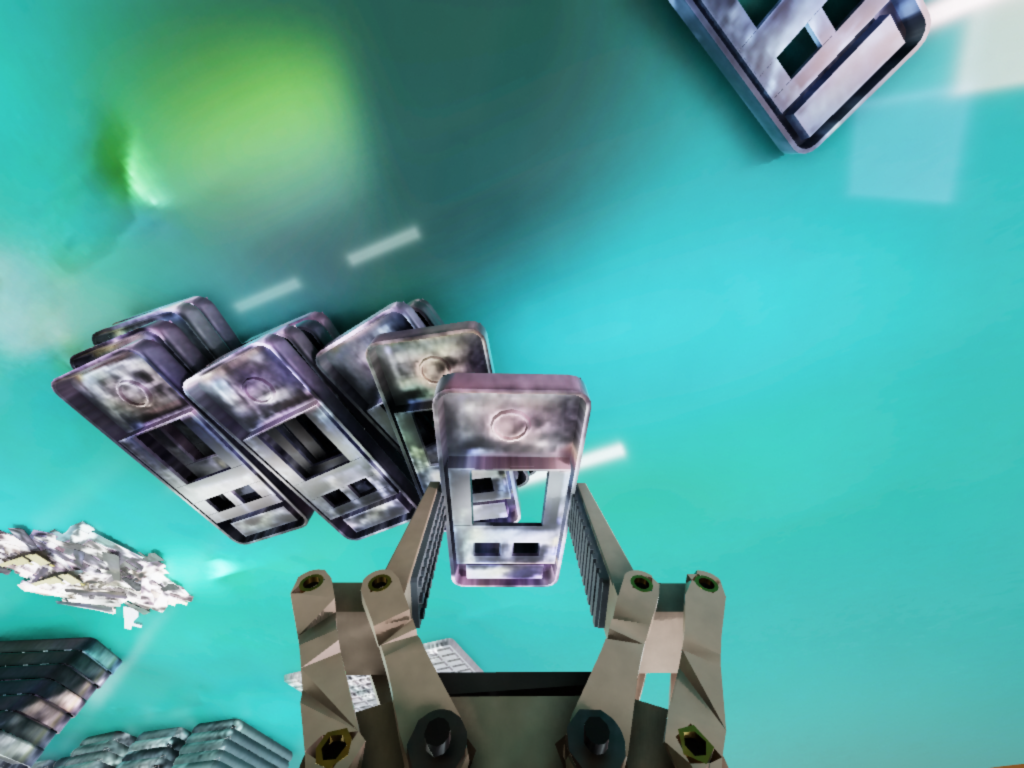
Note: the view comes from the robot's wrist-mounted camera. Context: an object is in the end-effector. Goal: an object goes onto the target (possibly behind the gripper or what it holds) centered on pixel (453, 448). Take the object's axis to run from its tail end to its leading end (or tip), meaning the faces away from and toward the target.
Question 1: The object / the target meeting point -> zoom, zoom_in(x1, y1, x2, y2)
zoom_in(280, 210, 760, 690)
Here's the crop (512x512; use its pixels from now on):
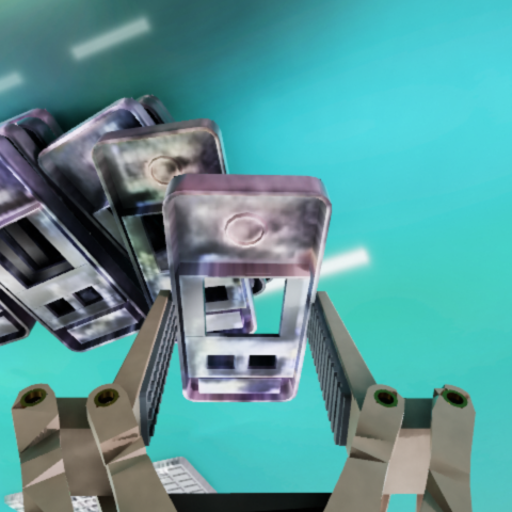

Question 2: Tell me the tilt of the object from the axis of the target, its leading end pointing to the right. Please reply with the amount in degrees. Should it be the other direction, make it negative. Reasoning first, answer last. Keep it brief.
Leading end at (243, 297)
10 mm back along its center line: (243, 316)
If it were straight, that would be at (243, 315)
The difference has a component of 0.4 px to the right
At about 2.41 px/mm, that's 0.4 / 2.41 = 0.2 mm
Its tail end leans asin(0.2 / 10) = 1° that way, so its leading end points to the left
So: -1

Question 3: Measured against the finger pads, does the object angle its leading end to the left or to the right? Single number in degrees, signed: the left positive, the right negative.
0

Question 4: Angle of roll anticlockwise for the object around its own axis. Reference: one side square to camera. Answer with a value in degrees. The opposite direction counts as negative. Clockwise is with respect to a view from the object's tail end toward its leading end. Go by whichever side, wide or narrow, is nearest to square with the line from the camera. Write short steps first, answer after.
Across its leading end, its midline runs from (179, 296) to (306, 298)
Square to the camera, that would run from (179, 298) to (306, 296)
So it's rolled about 2° clockwise
So: -2

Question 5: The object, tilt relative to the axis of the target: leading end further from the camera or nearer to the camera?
nearer

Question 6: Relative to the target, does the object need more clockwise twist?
No.

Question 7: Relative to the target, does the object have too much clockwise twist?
Yes.

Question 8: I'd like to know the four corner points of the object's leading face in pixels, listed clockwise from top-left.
(166, 170), (327, 173), (292, 379), (187, 379)

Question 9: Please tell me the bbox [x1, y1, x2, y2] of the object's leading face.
[166, 170, 327, 379]

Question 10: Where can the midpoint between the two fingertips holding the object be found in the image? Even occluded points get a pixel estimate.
(242, 308)

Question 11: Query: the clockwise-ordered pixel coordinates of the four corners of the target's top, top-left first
(83, 142), (217, 123), (259, 335), (163, 346)

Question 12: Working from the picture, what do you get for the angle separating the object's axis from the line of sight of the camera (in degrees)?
50°

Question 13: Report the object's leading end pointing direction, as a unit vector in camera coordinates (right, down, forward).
[-0.02, -0.57, 0.82]

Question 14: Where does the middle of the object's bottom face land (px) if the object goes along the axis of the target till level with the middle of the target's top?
(243, 254)
